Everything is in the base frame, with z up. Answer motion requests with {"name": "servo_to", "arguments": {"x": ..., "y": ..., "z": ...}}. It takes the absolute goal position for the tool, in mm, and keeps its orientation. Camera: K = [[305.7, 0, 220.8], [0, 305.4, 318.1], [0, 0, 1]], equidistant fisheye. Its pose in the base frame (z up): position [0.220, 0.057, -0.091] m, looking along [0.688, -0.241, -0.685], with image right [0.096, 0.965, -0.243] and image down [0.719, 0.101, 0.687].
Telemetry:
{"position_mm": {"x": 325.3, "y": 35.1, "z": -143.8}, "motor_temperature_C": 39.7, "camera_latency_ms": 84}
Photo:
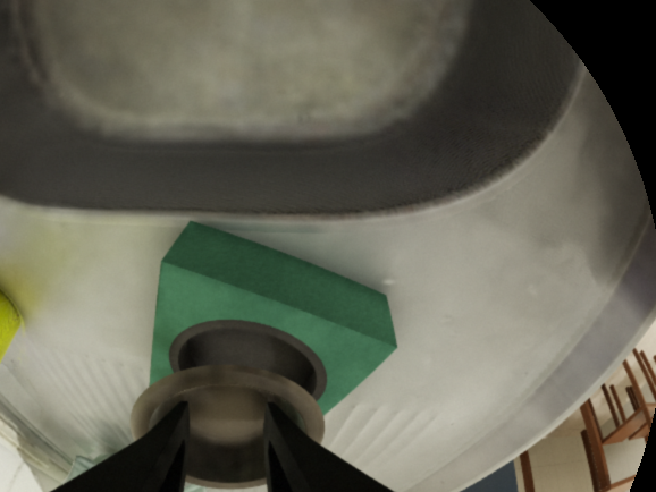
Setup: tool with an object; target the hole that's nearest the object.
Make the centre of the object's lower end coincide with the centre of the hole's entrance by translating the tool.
{"name": "servo_to", "arguments": {"x": 316.6, "y": 40.4, "z": -153.7}}

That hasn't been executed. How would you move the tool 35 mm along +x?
{"name": "servo_to", "arguments": {"x": 360.3, "y": 35.1, "z": -143.8}}
